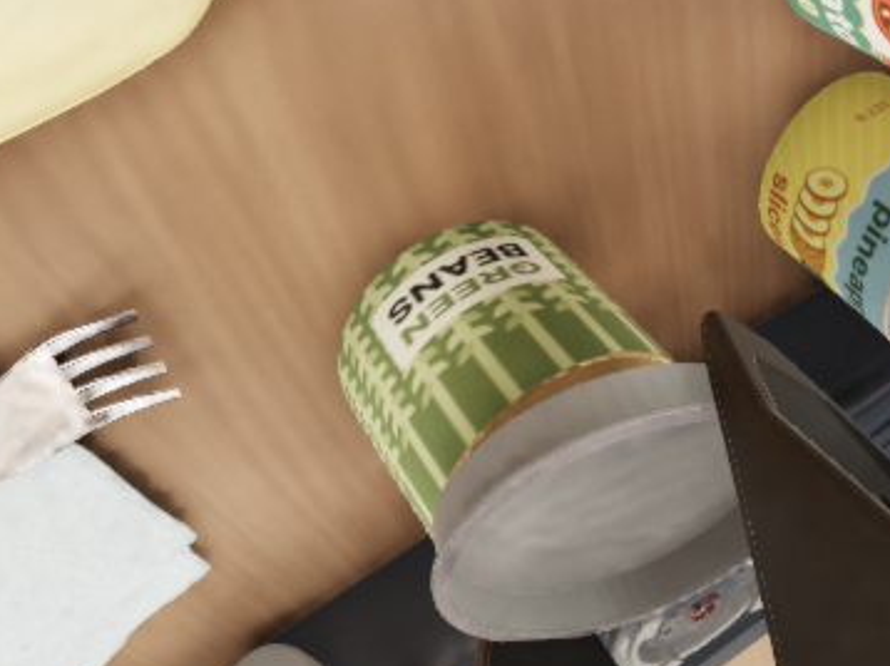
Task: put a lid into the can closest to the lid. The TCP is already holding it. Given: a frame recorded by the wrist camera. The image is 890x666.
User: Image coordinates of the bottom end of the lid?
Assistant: (610,488)
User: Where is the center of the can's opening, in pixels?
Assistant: (570,473)
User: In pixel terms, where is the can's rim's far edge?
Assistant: (613,523)
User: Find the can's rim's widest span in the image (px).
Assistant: 290 px
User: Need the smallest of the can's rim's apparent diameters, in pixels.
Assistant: 153 px
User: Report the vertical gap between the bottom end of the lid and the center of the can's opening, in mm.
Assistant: 26.1 mm
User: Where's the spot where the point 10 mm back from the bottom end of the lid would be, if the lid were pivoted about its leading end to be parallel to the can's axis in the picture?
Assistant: (646,532)
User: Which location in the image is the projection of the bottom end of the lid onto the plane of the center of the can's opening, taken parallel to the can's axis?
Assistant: (528,387)
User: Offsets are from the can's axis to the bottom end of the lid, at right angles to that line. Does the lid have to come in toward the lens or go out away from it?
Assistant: out
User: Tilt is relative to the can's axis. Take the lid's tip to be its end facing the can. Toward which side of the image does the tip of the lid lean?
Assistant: Right
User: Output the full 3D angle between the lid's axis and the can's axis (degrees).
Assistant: 14.0 degrees
